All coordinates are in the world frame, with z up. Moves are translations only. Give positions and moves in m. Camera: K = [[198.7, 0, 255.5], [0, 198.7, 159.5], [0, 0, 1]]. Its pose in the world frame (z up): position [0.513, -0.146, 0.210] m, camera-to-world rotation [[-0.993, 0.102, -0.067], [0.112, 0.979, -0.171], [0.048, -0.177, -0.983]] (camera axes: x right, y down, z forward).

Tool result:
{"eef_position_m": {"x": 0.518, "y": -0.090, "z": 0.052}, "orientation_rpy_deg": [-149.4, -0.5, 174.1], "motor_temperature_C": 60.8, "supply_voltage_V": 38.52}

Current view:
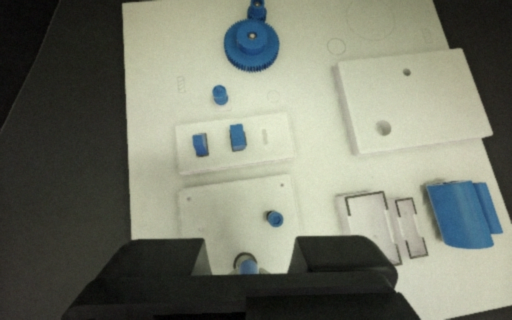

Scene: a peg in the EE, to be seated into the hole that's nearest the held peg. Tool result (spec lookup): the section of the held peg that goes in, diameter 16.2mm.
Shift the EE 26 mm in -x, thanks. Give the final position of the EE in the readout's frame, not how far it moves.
{"x": 0.492, "y": -0.090, "z": 0.052}
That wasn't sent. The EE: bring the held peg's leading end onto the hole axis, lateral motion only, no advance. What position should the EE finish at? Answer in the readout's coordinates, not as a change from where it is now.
{"x": 0.521, "y": -0.090, "z": 0.052}
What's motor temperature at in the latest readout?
60.8 C
